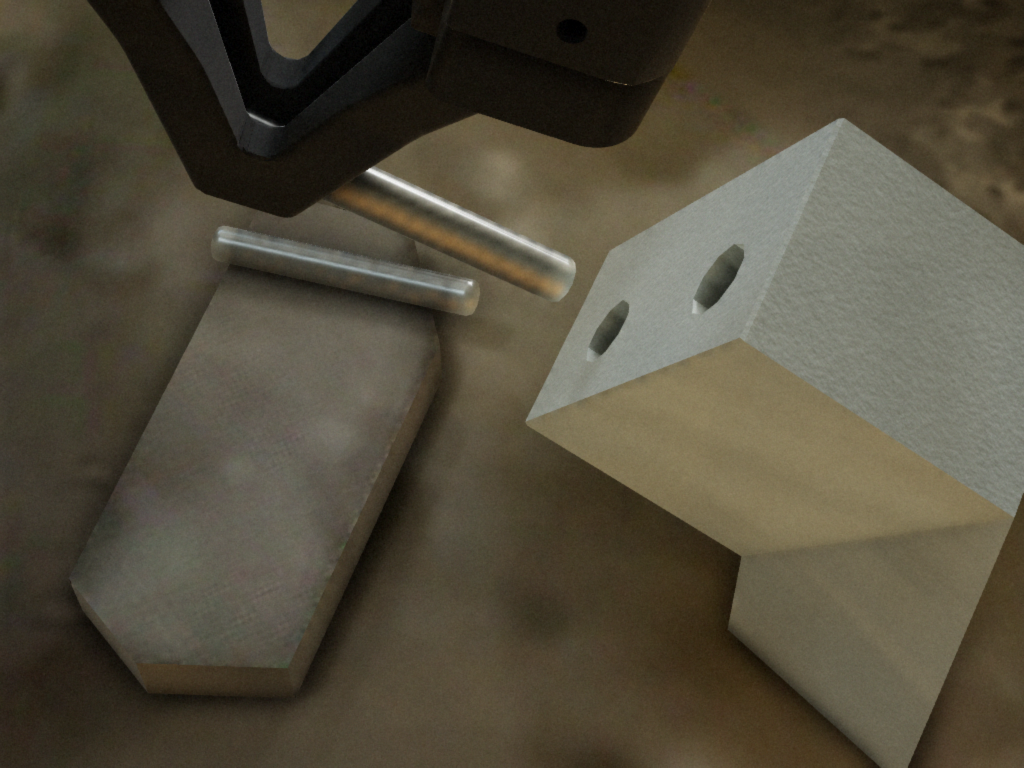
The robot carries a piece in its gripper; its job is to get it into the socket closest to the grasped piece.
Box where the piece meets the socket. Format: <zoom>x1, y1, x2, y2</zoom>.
<zoom>340, 0, 720, 380</zoom>
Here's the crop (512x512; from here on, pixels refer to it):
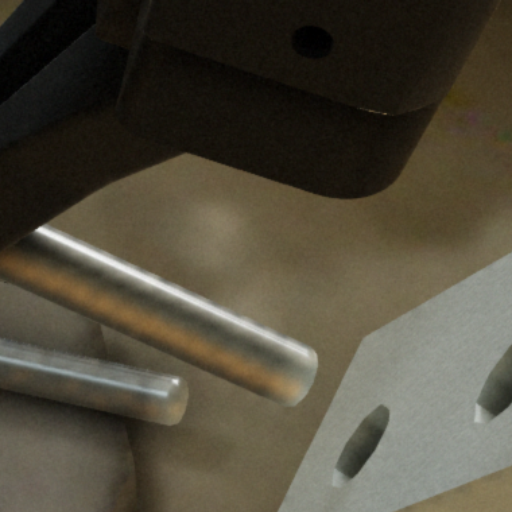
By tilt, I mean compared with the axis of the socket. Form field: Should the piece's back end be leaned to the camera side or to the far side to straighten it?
The back end should be leaned 6° to the far side.
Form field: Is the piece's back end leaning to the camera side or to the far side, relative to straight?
The back end leans 6° to the camera side.
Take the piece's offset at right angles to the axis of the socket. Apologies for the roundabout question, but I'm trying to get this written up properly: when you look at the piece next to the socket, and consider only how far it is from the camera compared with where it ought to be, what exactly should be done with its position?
Move it closer to the camera
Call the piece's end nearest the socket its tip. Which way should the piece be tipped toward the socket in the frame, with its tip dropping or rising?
dropping
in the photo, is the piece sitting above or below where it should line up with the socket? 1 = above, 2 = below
1
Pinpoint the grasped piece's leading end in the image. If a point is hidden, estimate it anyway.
(306, 381)
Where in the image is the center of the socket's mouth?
(360, 445)
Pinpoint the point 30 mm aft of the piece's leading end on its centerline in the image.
(59, 268)
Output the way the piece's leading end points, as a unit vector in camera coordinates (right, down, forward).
[0.87, 0.37, 0.33]
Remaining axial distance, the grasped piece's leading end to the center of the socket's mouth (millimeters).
9 mm
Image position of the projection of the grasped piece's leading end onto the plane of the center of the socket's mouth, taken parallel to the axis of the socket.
(369, 422)
